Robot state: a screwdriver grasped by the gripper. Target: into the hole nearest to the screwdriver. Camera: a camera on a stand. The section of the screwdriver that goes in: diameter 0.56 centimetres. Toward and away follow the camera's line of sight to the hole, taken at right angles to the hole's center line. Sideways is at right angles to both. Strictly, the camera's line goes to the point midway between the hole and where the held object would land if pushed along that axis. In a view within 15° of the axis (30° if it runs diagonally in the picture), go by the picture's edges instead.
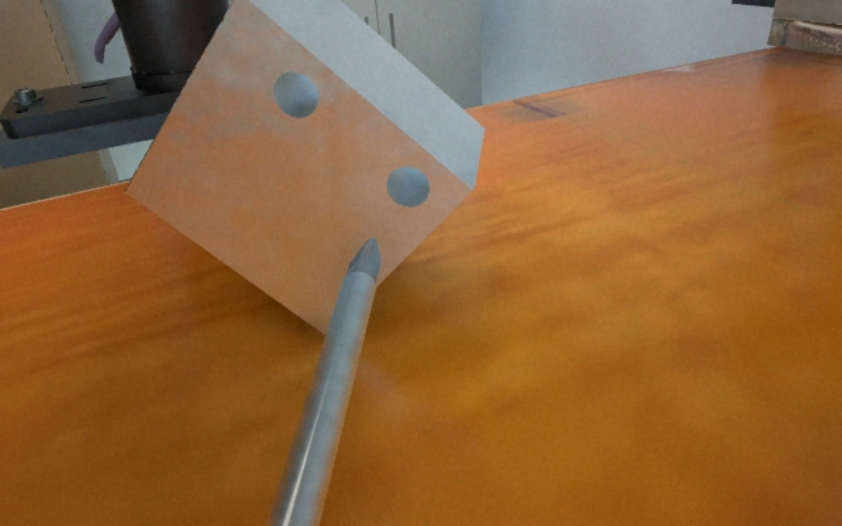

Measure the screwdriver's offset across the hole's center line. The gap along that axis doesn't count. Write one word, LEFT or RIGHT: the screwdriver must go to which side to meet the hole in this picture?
RIGHT
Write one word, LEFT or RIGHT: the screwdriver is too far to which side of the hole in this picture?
LEFT
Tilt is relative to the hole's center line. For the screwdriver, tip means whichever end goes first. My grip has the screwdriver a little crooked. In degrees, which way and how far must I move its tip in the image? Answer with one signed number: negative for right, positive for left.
-5.2°
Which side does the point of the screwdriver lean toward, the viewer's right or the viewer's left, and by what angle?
The viewer's left, 5.2°
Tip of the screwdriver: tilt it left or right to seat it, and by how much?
Right by 5.2°
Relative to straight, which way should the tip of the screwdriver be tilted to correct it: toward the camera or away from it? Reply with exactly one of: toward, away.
away
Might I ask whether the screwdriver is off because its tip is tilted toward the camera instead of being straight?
Yes
